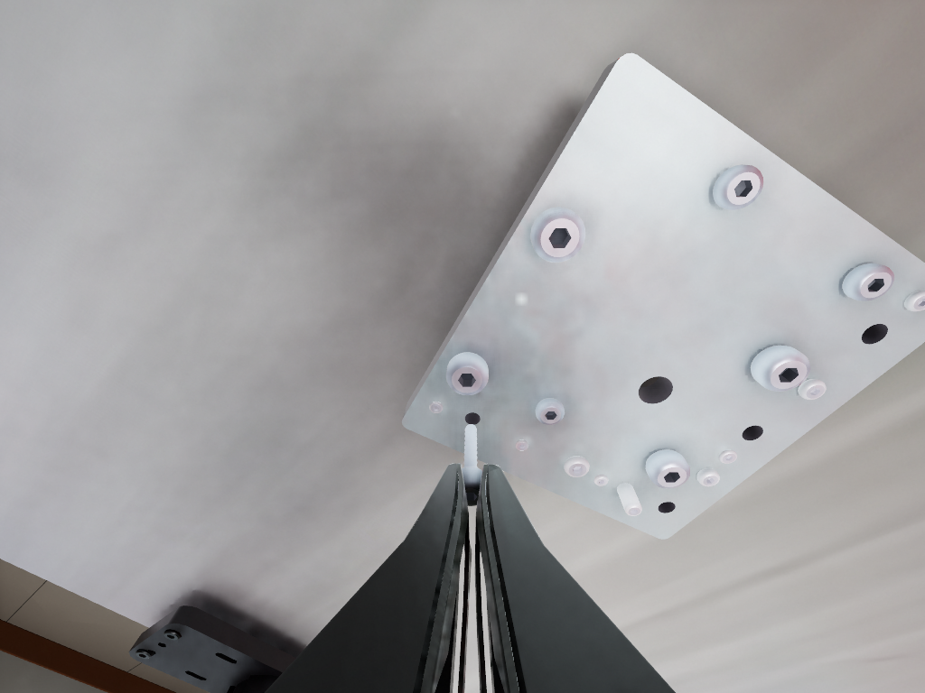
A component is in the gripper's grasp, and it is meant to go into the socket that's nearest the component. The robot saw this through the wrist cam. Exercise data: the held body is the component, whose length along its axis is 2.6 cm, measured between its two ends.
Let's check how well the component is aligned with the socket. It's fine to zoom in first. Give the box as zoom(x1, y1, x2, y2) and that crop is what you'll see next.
zoom(390, 370, 550, 530)
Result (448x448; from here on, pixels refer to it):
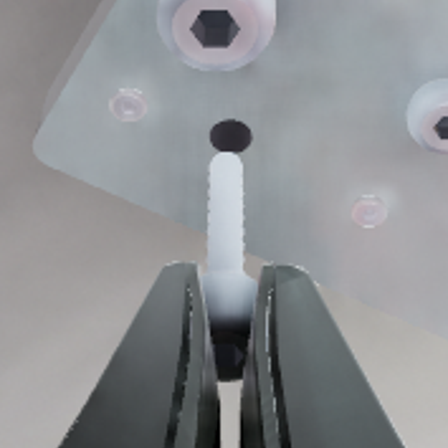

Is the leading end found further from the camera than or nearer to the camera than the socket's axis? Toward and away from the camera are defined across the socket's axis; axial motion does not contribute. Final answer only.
nearer

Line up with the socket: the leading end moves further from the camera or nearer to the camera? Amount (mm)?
2.1 mm further

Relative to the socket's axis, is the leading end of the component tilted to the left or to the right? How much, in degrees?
1° left
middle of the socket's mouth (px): [230, 136]
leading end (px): [226, 162]
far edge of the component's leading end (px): [225, 175]
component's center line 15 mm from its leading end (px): [225, 265]
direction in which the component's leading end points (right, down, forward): [0.03, -0.47, 0.88]
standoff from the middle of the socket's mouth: 7.1 mm
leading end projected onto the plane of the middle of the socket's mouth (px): [227, 122]
